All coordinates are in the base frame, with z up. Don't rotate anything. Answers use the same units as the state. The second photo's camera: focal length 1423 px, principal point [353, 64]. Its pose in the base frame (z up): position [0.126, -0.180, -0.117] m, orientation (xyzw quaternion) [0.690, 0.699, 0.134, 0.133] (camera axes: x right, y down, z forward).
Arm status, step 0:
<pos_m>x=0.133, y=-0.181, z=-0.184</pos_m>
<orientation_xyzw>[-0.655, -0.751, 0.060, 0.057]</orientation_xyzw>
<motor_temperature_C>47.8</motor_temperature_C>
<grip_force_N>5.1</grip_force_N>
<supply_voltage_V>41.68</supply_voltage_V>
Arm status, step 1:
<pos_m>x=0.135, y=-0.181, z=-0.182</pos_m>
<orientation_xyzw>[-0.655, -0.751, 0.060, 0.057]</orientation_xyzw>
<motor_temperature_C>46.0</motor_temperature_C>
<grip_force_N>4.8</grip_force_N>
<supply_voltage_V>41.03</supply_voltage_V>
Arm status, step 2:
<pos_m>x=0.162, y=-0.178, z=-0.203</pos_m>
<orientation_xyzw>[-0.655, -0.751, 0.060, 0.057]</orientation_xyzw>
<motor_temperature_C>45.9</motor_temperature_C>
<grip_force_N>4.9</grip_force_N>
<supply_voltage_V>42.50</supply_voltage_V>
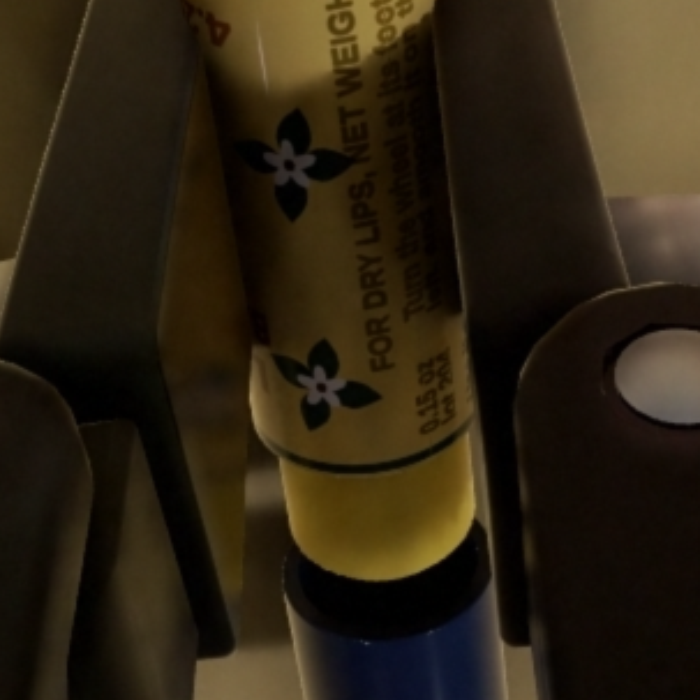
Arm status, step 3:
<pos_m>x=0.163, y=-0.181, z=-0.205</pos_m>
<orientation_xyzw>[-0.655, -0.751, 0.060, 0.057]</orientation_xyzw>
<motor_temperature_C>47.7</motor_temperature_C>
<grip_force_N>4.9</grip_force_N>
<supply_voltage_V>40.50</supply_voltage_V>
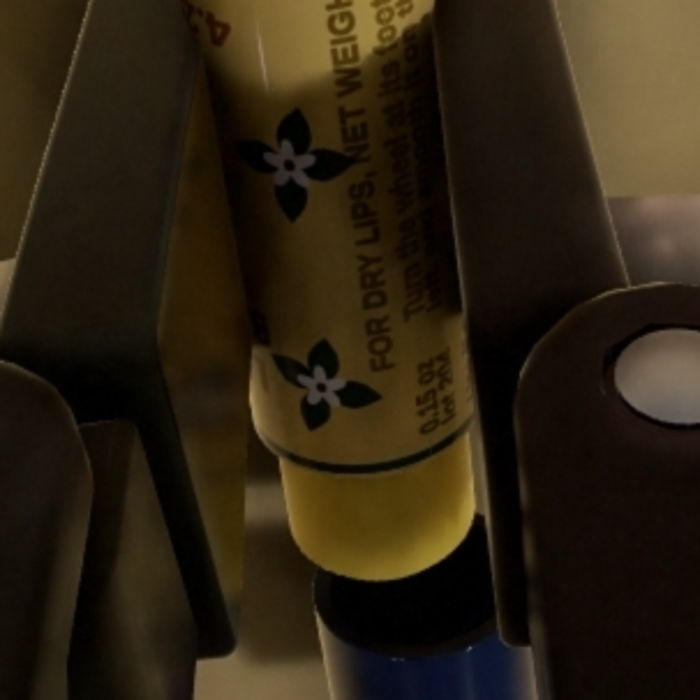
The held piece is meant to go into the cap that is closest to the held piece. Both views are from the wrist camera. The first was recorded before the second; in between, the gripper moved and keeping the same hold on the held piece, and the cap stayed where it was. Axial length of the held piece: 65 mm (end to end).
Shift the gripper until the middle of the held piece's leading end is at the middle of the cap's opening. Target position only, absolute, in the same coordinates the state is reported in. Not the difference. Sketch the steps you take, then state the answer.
Now at x=0.163, y=-0.181, z=-0.205
Move by x=0.003, y=0.003, z=0.001
x: 0.163 + 0.003 = 0.166
y: -0.181 + 0.003 = -0.178
z: -0.205 + 0.001 = -0.204
=> x=0.166, y=-0.178, z=-0.204
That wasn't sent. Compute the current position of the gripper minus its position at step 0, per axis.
x=0.030, y=0.000, z=-0.021
